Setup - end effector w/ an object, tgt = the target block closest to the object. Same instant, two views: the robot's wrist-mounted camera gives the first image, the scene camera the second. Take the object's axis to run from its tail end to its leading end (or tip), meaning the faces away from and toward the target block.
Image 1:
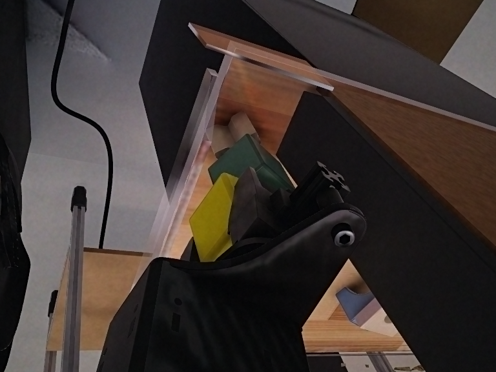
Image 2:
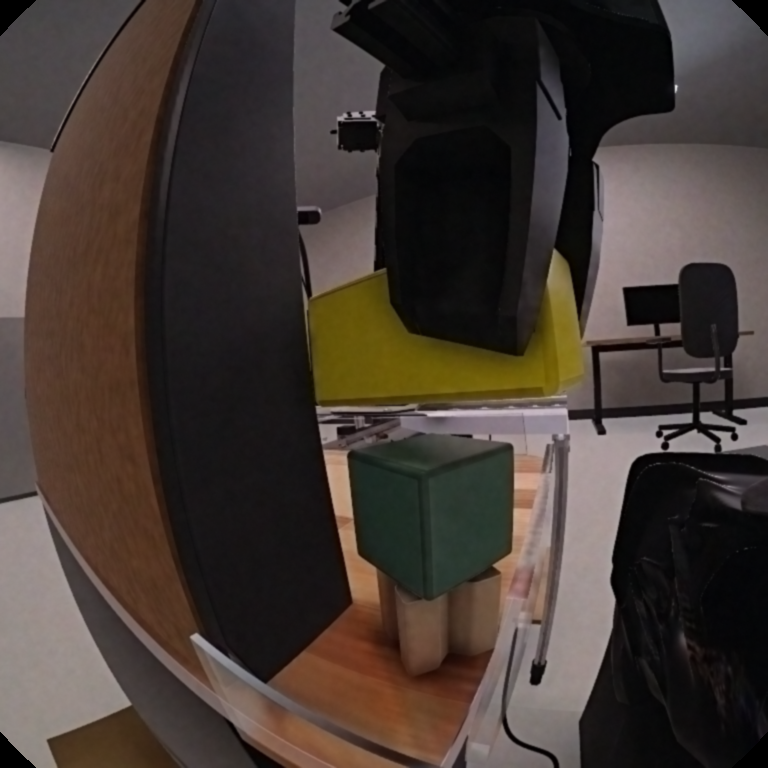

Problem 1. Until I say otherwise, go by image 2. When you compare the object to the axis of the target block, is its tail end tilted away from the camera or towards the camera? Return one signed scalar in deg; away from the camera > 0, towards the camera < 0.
+1
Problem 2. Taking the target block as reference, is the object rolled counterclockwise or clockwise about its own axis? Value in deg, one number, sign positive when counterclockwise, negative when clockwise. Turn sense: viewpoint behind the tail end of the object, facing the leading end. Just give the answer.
+14
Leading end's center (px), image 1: (258, 215)
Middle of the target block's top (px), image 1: (260, 199)
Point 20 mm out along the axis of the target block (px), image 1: (273, 226)
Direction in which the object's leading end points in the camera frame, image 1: [-0.29, -0.59, 0.75]
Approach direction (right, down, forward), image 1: [-0.27, -0.58, 0.77]
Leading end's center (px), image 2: (443, 397)
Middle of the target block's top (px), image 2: (428, 447)
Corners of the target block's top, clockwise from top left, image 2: (344, 450), (432, 431), (516, 441), (421, 472)
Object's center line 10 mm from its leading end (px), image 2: (439, 354)
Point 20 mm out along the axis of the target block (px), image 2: (422, 362)
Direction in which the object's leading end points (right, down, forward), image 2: [0.10, 0.99, 0.01]
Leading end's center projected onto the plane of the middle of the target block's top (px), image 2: (446, 446)
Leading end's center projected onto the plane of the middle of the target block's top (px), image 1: (251, 199)
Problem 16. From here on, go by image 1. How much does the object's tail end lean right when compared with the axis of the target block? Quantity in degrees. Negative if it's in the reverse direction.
+1
